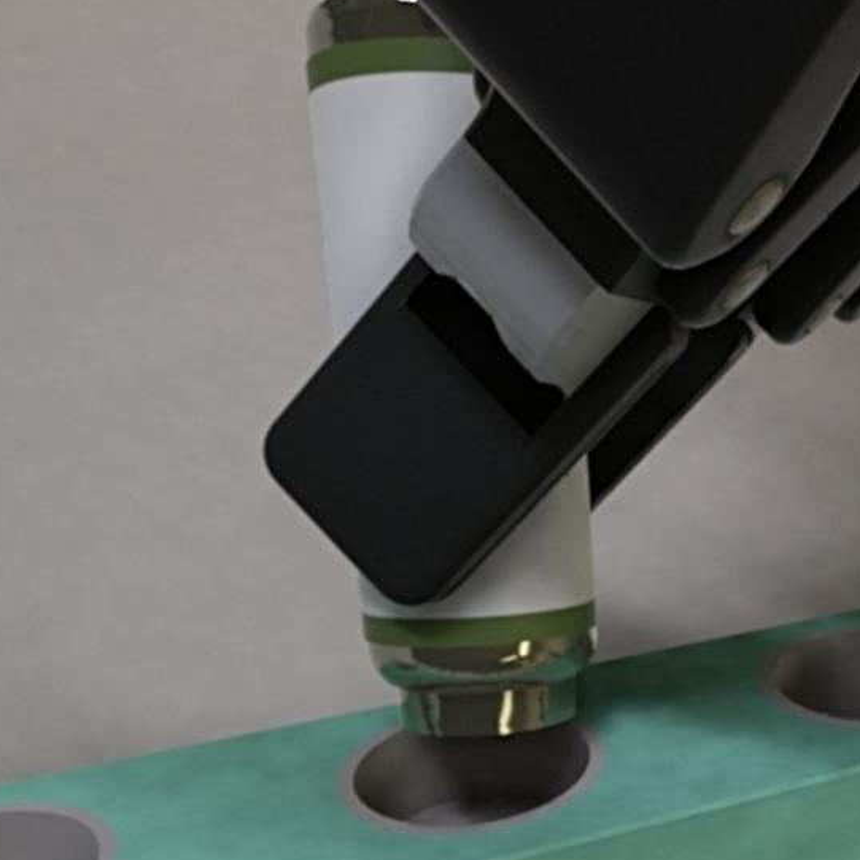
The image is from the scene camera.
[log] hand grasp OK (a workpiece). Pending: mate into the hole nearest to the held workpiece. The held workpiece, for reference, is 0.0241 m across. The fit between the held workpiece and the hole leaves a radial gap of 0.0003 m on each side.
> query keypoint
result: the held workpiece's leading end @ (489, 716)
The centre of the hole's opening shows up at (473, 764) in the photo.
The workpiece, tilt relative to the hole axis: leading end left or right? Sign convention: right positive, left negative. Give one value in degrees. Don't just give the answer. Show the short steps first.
Leading end at (489, 716)
50 mm back along its center line: (449, 224)
If it were straight, that would be at (422, 223)
The difference has a component of 28.9 px right
At about 10.85 px/mm, that's 28.9 / 10.85 = 2.7 mm
Its rear end leans asin(2.7 / 50) = 3° that way, so its leading end points left
Answer: -3

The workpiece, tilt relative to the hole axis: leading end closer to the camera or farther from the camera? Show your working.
If it were straight, the workpiece would be seen about 63° from end-on
It's seen about 79° from end-on
Its rear end leans 79 - 63 = 16° farther from the camera, so its leading end points closer to the camera
Answer: Closer

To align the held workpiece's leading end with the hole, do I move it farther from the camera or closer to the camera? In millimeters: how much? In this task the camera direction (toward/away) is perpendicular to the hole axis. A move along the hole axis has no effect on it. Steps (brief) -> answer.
Leading end at (489, 716), hole at (473, 764)
Gap along the axis ≈ 3.7 mm
Pushed straight in, it lands at (493, 746)
Its miss has a component of 14.4 px farther from the camera
Scale that way ≈ 4.42 px/mm
Offset = 14.4 / 4.42 = 3.3 mm
Answer: Closer, 3.3 mm

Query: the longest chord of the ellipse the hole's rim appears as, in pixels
239 px

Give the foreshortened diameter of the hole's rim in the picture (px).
112 px

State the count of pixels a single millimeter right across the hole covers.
9.7
